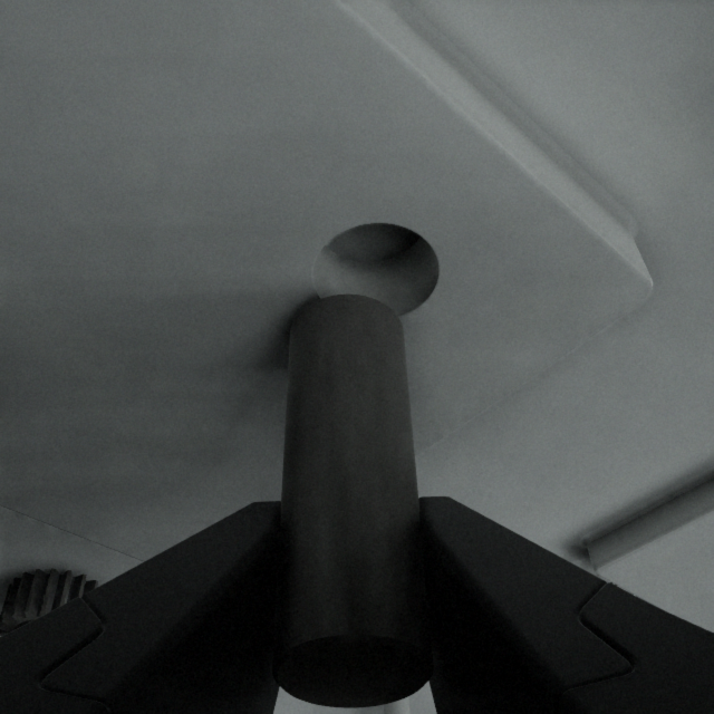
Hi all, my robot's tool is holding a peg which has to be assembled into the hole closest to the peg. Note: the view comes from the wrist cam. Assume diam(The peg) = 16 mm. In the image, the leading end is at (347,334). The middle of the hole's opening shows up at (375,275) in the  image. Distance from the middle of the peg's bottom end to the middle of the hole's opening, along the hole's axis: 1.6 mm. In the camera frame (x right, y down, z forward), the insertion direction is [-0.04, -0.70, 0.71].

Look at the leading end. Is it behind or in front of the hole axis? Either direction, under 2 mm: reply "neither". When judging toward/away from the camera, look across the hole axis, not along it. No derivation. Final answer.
Behind

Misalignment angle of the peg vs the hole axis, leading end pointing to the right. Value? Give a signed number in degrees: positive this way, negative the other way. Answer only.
1

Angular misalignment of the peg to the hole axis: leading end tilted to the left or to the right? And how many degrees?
Right, 1°

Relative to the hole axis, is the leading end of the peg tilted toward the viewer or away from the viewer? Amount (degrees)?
0°
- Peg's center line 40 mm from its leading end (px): (351,592)
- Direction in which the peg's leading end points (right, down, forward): [-0.02, -0.71, 0.71]
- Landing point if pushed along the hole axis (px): (346,327)
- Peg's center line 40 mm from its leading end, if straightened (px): (358,590)
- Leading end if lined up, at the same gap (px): (376,283)
